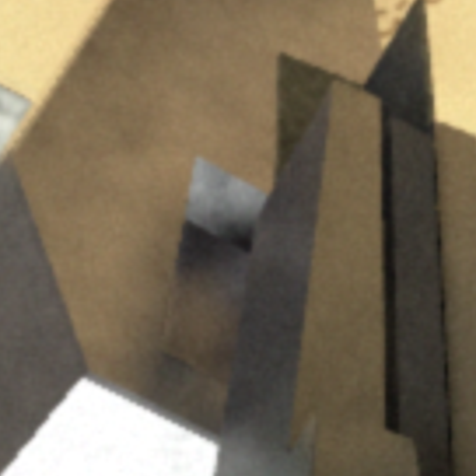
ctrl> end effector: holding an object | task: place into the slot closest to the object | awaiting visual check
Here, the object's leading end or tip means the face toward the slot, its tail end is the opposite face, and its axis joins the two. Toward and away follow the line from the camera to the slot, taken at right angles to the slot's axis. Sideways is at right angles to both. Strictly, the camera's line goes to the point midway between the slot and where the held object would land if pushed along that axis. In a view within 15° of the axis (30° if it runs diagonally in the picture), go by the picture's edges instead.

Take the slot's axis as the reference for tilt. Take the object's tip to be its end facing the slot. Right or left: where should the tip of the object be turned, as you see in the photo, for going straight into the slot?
left
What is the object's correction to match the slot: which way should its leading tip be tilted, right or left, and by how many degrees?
Left, 8 degrees
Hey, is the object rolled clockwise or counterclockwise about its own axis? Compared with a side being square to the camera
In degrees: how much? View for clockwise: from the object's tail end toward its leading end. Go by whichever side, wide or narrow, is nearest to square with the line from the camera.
counterclockwise, 18°
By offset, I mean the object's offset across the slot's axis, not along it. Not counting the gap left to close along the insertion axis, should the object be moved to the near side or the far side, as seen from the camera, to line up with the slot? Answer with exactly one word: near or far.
near
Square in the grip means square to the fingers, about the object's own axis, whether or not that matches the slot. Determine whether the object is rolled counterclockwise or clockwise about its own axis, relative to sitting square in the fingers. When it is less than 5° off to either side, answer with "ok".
ok
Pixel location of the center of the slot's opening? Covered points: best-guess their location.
(232, 274)
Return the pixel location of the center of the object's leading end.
(323, 153)
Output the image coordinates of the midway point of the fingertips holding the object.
(366, 183)
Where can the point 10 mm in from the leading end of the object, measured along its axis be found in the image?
(373, 68)
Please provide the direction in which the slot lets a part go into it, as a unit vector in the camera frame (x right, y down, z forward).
[-0.56, 0.68, 0.48]
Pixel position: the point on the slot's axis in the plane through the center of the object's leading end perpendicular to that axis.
(303, 192)
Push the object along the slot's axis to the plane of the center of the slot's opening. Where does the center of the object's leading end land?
(254, 234)
